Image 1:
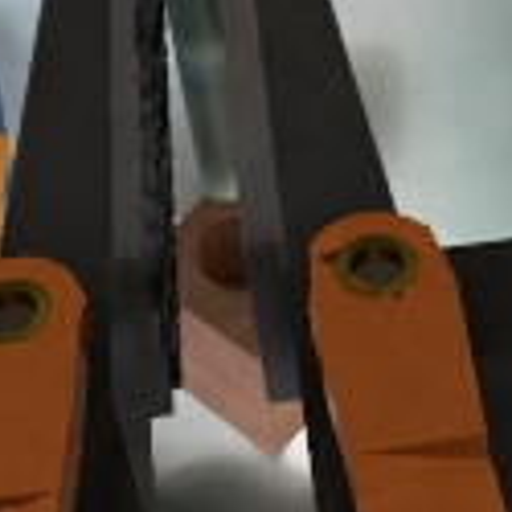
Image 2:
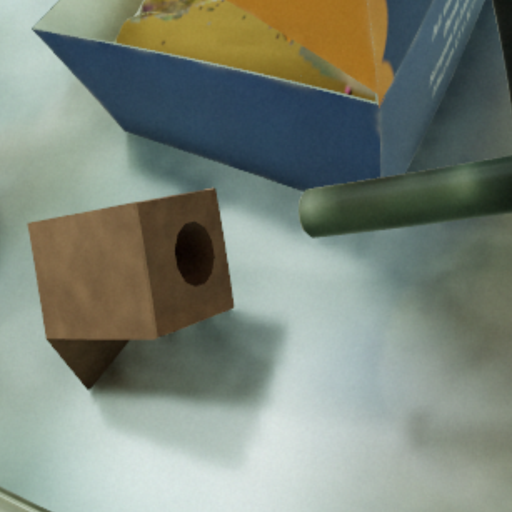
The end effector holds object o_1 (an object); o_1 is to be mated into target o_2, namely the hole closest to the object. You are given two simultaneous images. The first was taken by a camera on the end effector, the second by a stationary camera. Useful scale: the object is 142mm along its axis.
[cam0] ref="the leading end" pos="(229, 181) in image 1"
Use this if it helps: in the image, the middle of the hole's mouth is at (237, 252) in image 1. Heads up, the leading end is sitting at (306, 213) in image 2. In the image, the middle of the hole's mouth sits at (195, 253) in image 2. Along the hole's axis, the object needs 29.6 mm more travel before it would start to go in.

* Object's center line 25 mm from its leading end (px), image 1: (208, 55)
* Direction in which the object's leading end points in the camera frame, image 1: [0.09, 0.69, 0.71]
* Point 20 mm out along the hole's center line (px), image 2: (279, 242)
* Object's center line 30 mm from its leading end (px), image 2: (474, 189)
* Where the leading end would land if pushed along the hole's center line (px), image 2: (175, 234)
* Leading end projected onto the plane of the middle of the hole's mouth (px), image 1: (244, 292)

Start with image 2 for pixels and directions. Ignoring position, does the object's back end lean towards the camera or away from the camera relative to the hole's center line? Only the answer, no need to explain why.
Away

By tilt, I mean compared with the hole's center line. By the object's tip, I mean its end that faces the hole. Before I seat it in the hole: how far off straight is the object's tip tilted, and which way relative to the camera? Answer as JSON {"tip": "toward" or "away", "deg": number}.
{"tip": "toward", "deg": 4}

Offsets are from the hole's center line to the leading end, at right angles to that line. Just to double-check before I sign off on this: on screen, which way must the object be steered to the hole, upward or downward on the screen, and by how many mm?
Downward, 4.2 mm

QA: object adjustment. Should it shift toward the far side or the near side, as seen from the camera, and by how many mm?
Far side, 5.7 mm
